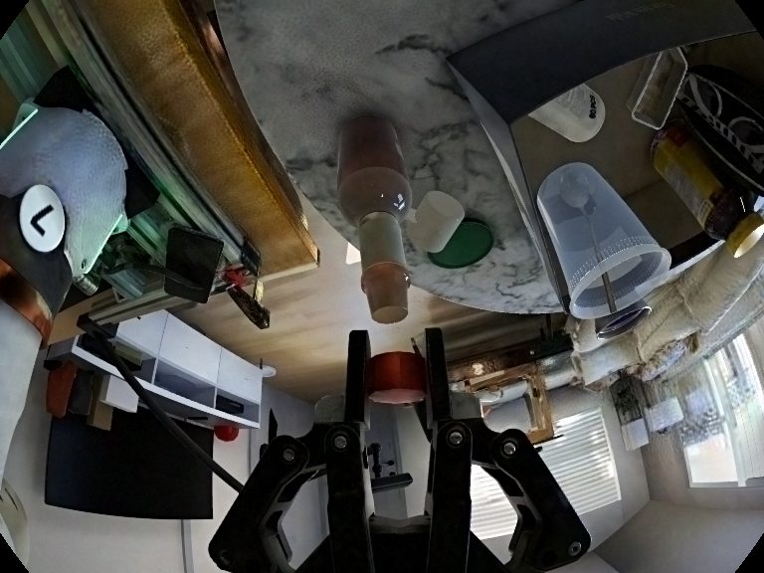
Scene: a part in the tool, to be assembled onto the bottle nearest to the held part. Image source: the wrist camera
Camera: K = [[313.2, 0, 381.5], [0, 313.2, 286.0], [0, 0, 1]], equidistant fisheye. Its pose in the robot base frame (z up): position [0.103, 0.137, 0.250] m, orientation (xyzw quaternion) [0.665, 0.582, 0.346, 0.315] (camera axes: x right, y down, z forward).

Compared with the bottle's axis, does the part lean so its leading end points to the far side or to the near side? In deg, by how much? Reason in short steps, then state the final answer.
If it were straight, the part would be seen about 70° from end-on
It's seen about 69° from end-on
Its tail end leans 70 - 69 = 1° to the near side, so its leading end points to the far side
Final answer: Far side, 1°

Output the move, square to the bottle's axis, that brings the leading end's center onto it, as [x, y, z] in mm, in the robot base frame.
[10.9, -0.4, 0.0]

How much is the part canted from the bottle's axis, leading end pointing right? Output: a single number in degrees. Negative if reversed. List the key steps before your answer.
Leading end at (396, 362)
10 mm back along its center line: (397, 385)
If it were straight, that would be at (399, 385)
The difference has a component of 2.2 px left
At about 2.48 px/mm, that's 2.2 / 2.48 = 0.9 mm
Its tail end leans asin(0.9 / 10) = 5° that way, so its leading end points right
Final answer: 5

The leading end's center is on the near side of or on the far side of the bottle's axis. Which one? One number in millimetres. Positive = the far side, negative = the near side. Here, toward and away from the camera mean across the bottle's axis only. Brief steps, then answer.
Leading end at (396, 362), bottle at (389, 315)
Gap along the axis ≈ 28.8 mm
Pushed straight on, it lands at (389, 304)
Its miss has a component of 11.4 px to the near side
Scale that way ≈ 1.05 px/mm
Offset = 11.4 / 1.05 = 10.9 mm
Final answer: -10.9

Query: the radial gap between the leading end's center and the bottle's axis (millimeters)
10.9 mm
